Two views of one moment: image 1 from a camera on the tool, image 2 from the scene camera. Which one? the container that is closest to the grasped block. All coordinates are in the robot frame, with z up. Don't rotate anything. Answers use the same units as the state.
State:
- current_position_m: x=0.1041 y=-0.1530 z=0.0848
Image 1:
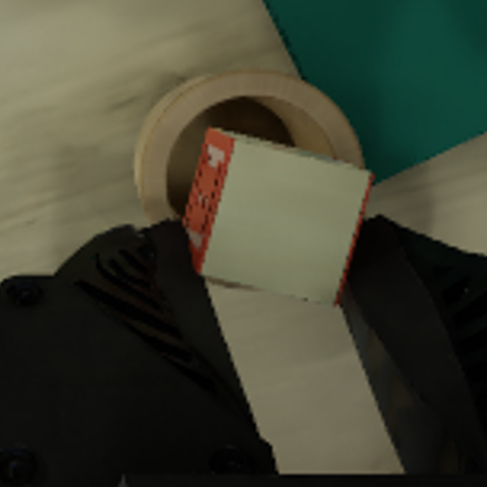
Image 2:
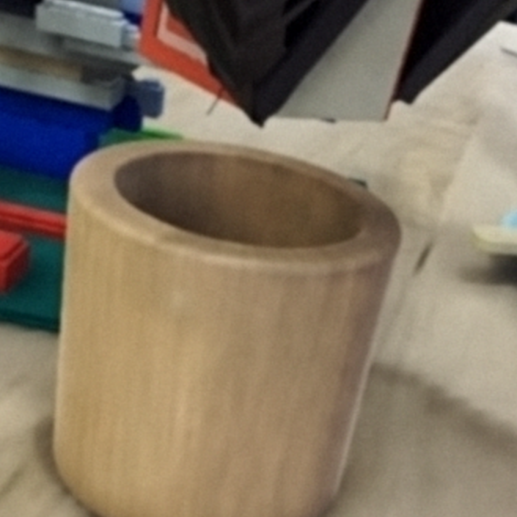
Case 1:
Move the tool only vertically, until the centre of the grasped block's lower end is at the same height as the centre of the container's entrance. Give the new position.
x=0.1041 y=-0.1530 z=0.0652

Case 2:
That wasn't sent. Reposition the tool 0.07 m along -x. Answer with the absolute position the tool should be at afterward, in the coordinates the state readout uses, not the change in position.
x=0.0341 y=-0.1530 z=0.0848
